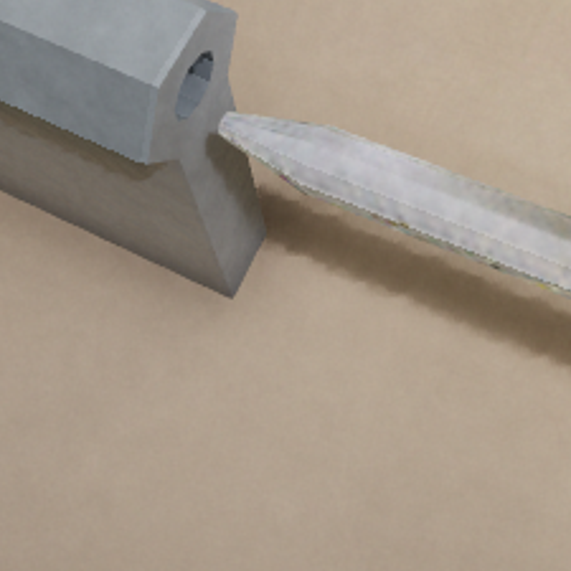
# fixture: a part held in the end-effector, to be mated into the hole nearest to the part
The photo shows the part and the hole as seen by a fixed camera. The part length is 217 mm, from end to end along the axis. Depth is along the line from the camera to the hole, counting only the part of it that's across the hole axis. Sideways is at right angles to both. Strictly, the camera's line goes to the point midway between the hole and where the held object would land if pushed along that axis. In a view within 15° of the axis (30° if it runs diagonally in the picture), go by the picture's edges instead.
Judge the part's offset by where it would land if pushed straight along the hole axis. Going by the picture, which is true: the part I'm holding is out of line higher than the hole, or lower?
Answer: lower

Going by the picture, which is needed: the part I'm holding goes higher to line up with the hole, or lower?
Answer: higher

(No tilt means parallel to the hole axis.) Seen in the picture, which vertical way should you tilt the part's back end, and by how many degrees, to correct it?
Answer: Down, 2°

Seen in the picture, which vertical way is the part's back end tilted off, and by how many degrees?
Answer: Up, 2°

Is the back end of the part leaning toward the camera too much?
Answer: Yes

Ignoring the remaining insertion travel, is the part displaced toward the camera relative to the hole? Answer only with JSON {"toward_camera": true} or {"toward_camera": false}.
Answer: {"toward_camera": true}
